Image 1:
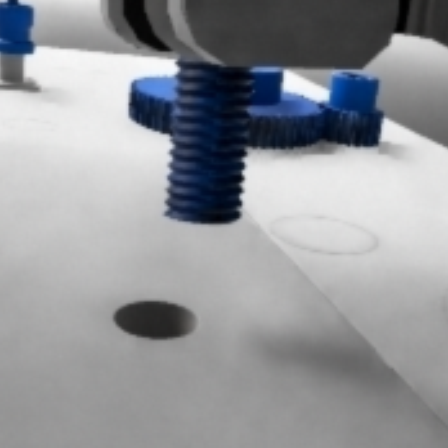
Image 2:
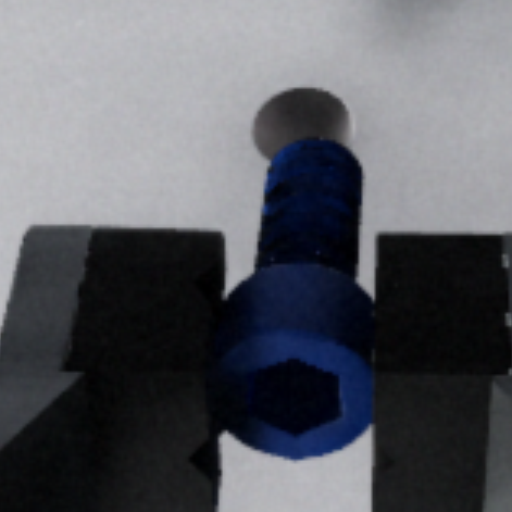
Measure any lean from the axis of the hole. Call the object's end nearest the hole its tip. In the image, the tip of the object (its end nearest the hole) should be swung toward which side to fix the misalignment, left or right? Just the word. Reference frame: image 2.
left
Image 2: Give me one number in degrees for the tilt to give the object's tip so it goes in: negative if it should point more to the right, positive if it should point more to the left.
+7.1°
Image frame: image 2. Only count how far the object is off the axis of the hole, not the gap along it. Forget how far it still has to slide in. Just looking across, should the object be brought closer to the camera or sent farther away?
farther away
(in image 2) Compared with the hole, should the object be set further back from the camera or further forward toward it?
Further back
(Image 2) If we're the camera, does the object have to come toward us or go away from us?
away from us
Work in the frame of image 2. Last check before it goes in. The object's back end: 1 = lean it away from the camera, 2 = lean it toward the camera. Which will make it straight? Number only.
1
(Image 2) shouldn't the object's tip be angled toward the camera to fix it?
yes
